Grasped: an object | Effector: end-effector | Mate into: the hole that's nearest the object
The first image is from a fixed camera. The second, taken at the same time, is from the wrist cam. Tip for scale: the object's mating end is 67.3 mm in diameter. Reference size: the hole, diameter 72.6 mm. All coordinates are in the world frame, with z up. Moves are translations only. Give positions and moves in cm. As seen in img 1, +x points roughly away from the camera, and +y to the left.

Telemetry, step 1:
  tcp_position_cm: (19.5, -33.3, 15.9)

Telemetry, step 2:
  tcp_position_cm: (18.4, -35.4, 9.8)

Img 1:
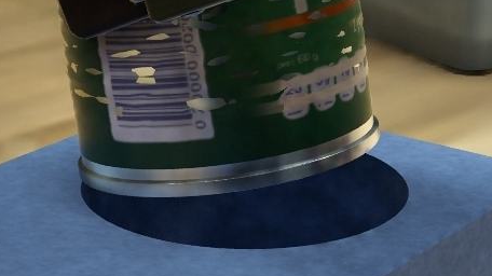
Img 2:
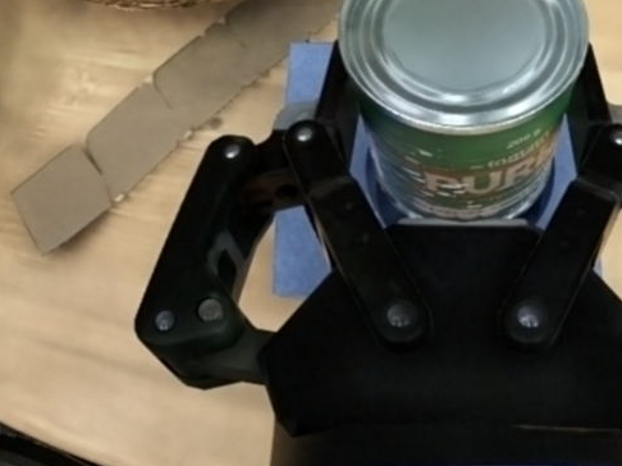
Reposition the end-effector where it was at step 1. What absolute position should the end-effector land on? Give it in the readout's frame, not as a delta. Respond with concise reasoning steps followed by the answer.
Now at (18.4, -35.4, 9.8)
Move by (1.1, 2.1, 6.1)
x: 18.4 + 1.1 = 19.5
y: -35.4 + 2.1 = -33.3
z: 9.8 + 6.1 = 15.9
Answer: (19.5, -33.3, 15.9)
